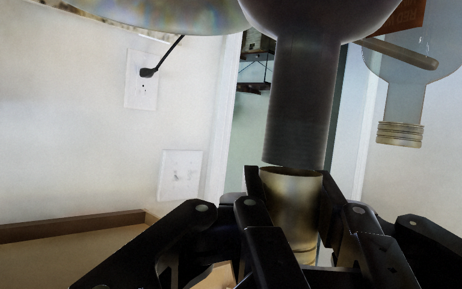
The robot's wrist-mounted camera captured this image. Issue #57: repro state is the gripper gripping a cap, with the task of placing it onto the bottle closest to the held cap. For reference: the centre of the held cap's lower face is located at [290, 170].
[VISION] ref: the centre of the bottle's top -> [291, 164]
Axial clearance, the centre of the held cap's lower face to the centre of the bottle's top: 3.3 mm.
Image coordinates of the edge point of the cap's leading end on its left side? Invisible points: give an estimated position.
[259, 167]
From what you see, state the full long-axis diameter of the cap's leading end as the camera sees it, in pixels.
64
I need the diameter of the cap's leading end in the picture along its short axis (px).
8
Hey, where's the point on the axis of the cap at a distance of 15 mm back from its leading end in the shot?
[287, 201]
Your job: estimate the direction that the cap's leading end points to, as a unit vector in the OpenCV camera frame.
[0.08, -0.99, -0.06]
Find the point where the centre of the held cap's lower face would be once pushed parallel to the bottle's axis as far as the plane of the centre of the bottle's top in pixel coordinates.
[291, 163]
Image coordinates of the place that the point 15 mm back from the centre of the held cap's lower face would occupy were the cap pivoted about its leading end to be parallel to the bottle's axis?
[286, 201]
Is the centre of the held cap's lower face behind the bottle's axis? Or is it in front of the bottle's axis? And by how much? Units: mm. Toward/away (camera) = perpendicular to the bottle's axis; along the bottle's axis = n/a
Hard to tell from this view: somewhere between 8 mm in front and 11 mm behind. I'd look again from closer, or from another side.
